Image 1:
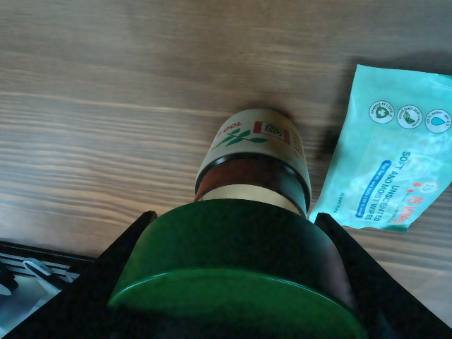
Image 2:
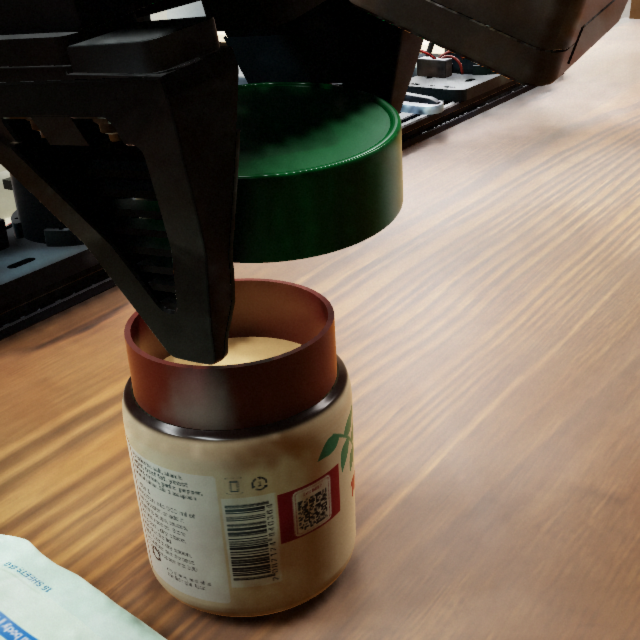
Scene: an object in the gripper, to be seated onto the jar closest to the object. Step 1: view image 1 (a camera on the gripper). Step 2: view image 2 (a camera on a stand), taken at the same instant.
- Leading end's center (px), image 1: (234, 278)
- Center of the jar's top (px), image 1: (246, 228)
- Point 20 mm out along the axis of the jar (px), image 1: (240, 263)
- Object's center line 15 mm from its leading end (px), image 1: (231, 327)
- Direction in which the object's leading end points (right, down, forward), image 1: [0.09, -0.52, 0.85]
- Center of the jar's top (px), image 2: (229, 318)
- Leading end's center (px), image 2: (271, 200)
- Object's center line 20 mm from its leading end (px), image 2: (264, 125)
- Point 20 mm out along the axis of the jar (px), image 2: (223, 252)
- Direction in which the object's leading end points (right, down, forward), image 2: [0.05, 0.85, 0.53]
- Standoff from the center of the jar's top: 37.1 mm
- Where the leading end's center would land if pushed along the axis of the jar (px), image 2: (280, 331)
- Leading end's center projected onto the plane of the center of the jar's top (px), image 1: (246, 202)
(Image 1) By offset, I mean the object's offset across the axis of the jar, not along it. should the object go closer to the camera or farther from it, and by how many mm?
farther from the camera, 17.5 mm
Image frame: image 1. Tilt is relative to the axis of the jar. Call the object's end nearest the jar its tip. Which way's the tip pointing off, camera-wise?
Away from the camera.
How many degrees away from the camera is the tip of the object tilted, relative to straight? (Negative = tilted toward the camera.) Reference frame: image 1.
4°
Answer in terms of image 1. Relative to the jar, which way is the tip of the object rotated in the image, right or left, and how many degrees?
Left, 5 degrees
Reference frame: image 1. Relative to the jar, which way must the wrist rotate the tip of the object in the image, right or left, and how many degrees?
Right, 5 degrees
